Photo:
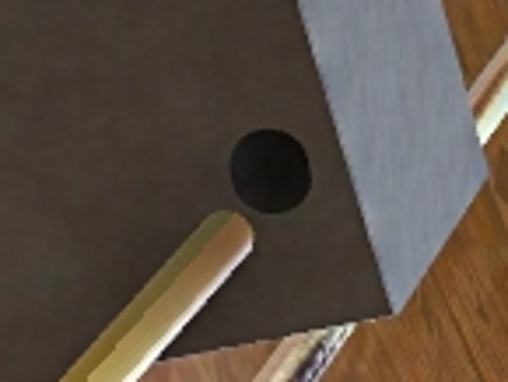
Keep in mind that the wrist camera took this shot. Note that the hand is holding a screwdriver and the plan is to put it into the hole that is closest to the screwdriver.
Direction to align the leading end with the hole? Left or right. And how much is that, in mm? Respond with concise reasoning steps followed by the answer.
Leading end at [230, 232], hole at [270, 171]
Gap along the axis ≈ 11.2 mm
Pushed straight in, it lands at [272, 178]
Its miss has a component of 4.0 px right
Scale that way ≈ 11.55 px/mm
Offset = 4.0 / 11.55 = 0.3 mm
Answer: 0.3 mm left
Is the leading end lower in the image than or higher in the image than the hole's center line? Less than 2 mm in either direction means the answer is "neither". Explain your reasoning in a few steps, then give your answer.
Leading end at [230, 232], hole at [270, 171]
Gap along the axis ≈ 11.2 mm
Pushed straight in, it lands at [272, 178]
Its miss has a component of 5.9 px down in the image
Scale that way ≈ 10.77 px/mm
Offset = 5.9 / 10.77 = 0.5 mm
Answer: neither
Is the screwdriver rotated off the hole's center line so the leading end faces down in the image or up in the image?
Up
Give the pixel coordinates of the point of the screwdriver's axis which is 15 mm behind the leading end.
[148, 313]
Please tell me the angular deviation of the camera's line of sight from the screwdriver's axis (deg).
35
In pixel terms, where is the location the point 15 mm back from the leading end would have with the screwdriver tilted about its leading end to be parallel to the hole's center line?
[168, 311]
